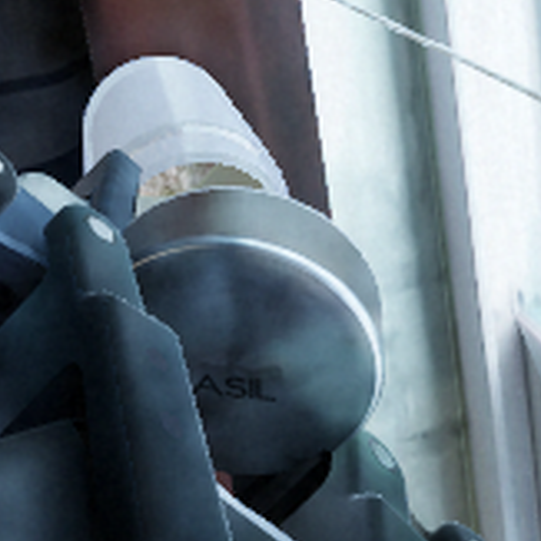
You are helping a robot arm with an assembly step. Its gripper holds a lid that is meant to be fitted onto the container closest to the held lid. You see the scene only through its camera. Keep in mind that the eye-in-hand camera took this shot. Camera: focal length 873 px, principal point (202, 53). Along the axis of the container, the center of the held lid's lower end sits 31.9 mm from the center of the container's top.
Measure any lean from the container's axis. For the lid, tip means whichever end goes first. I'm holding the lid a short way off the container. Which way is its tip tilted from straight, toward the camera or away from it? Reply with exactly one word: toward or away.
toward
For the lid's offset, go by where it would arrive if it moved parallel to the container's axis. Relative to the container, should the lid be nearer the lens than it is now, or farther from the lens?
Farther
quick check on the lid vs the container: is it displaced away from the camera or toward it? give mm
toward the camera, 3 mm
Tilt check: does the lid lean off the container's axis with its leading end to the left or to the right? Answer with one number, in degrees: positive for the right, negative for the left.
19
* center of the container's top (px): (199, 246)
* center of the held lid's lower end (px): (238, 304)
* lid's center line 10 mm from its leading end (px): (231, 349)
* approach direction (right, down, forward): [-0.14, -0.19, 0.97]
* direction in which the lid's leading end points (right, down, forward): [0.14, -0.41, 0.90]
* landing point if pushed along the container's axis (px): (209, 226)
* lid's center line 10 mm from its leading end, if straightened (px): (251, 336)
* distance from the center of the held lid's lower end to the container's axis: 4 mm
